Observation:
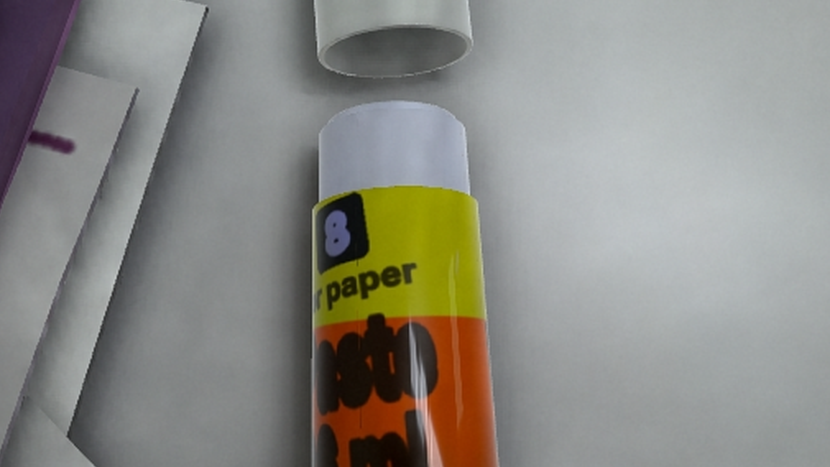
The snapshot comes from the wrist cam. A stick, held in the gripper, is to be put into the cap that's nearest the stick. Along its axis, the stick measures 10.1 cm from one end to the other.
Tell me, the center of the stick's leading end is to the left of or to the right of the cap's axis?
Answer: left
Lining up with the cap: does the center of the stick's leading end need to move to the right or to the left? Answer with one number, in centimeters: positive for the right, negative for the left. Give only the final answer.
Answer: 0.19
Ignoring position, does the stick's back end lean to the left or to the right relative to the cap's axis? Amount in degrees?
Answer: left, 2 deg
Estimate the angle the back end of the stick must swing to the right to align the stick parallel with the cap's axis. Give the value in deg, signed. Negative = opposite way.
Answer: 2
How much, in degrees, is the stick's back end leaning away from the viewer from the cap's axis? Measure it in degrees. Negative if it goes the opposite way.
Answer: -7
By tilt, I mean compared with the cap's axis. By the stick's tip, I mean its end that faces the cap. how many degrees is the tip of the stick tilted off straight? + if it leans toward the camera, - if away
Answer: -7°
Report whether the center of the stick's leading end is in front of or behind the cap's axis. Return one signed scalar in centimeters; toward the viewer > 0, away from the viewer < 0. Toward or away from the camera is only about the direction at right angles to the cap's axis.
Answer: -0.20
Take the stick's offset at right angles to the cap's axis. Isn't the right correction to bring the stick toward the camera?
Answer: Yes
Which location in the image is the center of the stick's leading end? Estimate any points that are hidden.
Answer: (392,124)
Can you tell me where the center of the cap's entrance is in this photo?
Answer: (395,53)
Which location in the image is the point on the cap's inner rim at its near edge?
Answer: (394,27)
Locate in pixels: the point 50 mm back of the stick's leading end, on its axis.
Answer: (403,415)
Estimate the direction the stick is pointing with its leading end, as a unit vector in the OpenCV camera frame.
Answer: [-0.05, -0.93, 0.37]
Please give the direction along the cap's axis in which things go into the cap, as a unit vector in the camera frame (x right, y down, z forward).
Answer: [-0.09, -0.96, 0.25]
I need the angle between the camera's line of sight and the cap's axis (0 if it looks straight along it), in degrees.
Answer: 71 deg
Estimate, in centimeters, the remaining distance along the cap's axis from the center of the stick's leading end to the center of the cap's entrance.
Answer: 1.30 cm
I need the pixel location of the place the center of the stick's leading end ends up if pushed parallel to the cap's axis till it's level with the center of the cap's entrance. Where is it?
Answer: (386,58)
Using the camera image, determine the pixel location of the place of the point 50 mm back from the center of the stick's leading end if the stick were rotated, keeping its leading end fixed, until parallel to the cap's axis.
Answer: (416,411)
